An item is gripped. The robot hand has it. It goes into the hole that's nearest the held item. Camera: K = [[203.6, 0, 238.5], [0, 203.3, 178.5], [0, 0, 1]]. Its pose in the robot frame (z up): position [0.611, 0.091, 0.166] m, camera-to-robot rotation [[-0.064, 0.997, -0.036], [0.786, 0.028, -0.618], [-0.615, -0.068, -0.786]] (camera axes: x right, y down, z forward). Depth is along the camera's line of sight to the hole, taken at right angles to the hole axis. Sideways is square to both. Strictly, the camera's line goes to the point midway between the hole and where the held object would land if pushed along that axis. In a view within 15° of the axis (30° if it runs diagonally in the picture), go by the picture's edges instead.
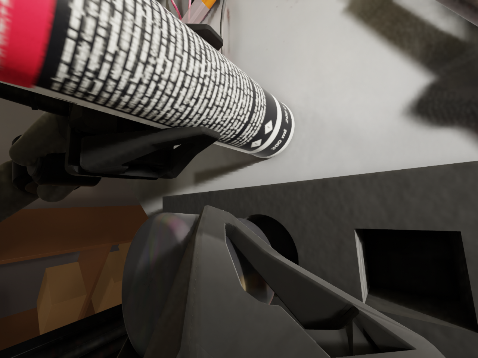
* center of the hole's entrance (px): (260, 254)
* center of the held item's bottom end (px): (234, 266)
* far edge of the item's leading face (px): (204, 278)
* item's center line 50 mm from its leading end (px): (149, 281)
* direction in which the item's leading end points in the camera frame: [0.64, 0.20, 0.74]
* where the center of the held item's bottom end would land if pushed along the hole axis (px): (263, 253)
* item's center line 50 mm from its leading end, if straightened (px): (150, 302)
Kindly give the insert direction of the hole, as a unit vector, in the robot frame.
[0.00, 0.00, -1.00]
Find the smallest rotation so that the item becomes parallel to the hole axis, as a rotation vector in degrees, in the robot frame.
[-3, 8, 0]
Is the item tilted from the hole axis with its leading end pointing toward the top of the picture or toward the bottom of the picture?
down
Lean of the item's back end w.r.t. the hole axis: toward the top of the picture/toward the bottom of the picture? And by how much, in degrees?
up, 8°
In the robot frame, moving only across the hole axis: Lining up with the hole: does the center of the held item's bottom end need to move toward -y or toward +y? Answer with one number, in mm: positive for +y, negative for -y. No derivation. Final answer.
-3
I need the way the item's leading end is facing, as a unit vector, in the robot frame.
[0.13, 0.05, -0.99]
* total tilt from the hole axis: 8°
